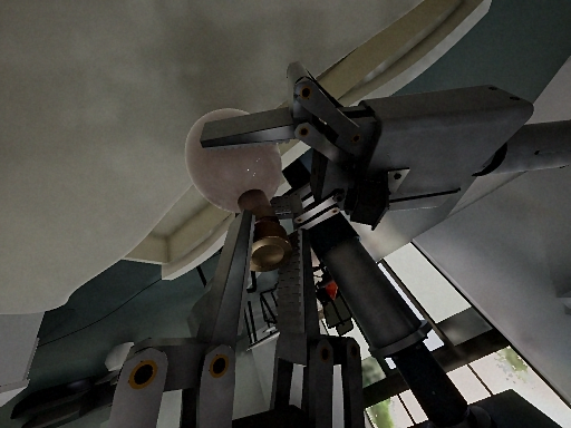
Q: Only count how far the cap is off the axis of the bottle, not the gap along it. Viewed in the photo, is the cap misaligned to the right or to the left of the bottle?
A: Left

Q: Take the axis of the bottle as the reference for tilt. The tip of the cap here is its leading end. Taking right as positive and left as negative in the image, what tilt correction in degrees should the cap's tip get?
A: -7°

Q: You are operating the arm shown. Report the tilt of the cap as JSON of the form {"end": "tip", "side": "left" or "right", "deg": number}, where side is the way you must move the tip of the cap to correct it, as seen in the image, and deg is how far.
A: {"end": "tip", "side": "left", "deg": 7}

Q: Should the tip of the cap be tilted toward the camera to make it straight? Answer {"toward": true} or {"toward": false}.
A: {"toward": true}
